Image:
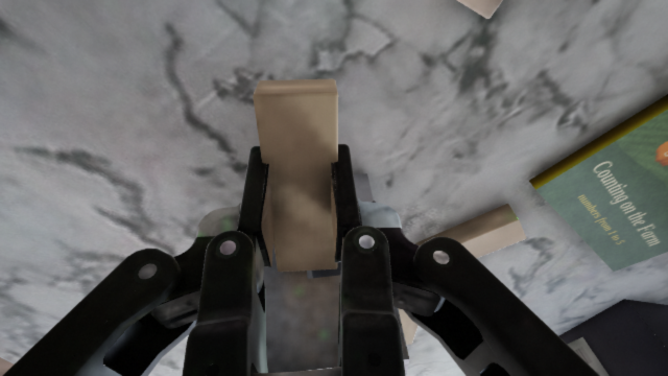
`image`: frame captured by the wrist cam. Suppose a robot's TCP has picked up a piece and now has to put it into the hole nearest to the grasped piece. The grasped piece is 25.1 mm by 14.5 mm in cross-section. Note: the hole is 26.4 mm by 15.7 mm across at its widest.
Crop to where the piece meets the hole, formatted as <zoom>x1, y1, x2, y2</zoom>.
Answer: <zoom>180, 76, 480, 376</zoom>
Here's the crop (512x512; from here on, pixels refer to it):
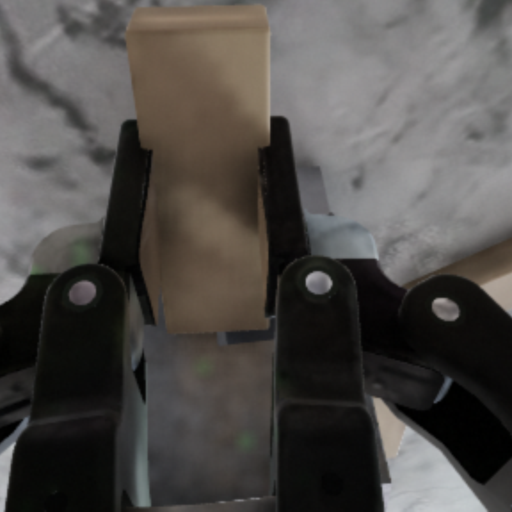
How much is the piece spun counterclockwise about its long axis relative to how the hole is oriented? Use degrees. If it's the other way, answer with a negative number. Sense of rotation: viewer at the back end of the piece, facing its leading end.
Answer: -0.4
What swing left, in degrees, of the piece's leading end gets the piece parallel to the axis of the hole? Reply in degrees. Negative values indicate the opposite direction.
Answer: -6.0
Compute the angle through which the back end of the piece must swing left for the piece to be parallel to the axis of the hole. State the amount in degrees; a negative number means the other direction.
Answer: 6.0
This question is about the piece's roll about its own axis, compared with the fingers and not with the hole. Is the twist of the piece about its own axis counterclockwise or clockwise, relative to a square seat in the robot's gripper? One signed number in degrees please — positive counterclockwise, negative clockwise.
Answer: -0.1
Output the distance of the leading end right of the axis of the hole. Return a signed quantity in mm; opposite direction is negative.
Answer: -12.1
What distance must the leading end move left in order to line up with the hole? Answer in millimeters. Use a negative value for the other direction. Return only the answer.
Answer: -12.1
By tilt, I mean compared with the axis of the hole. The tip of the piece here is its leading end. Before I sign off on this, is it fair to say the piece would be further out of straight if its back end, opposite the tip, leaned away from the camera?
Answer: Yes
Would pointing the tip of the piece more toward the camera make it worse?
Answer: Yes
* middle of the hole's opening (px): (266, 313)
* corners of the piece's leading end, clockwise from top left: (171, 293), (265, 289), (269, 330), (166, 335)
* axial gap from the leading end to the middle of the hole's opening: 4.6 mm
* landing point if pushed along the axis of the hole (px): (220, 321)
